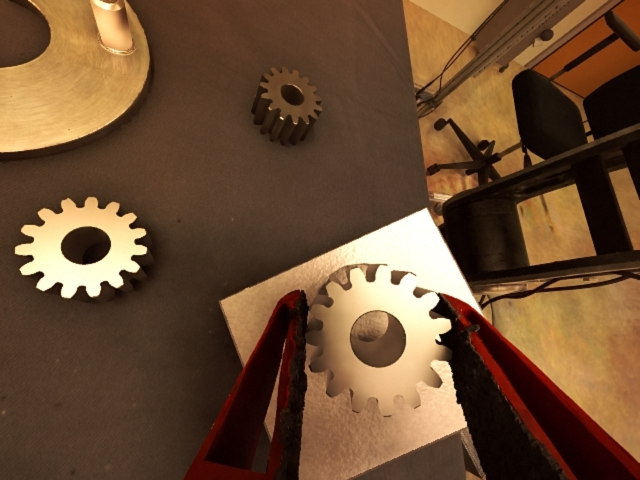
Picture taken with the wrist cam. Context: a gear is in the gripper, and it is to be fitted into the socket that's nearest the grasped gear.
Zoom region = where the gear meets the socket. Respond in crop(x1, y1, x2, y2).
crop(270, 230, 480, 440)
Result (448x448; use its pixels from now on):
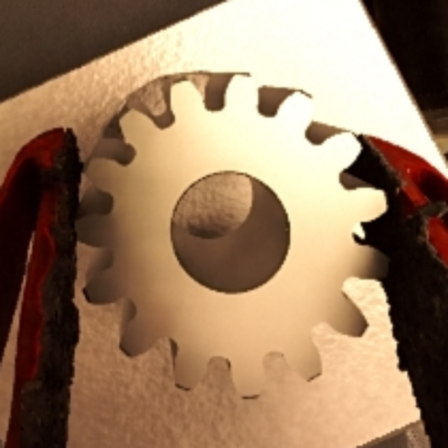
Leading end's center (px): (207, 193)
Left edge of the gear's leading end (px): (86, 192)
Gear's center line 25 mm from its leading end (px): (230, 231)
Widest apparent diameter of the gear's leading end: 248 px
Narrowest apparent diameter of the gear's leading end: 239 px
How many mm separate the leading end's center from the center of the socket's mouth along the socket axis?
Unclear when looking along the axis: probably 10 to 24 mm. A side view would settle it.
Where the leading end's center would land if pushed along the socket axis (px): (198, 178)
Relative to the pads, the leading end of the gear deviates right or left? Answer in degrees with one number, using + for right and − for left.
0
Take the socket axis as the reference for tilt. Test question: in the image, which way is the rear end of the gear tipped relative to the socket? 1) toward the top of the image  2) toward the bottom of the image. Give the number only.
2
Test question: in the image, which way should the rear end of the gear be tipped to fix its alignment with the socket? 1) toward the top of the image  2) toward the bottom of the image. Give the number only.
1
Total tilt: 4°
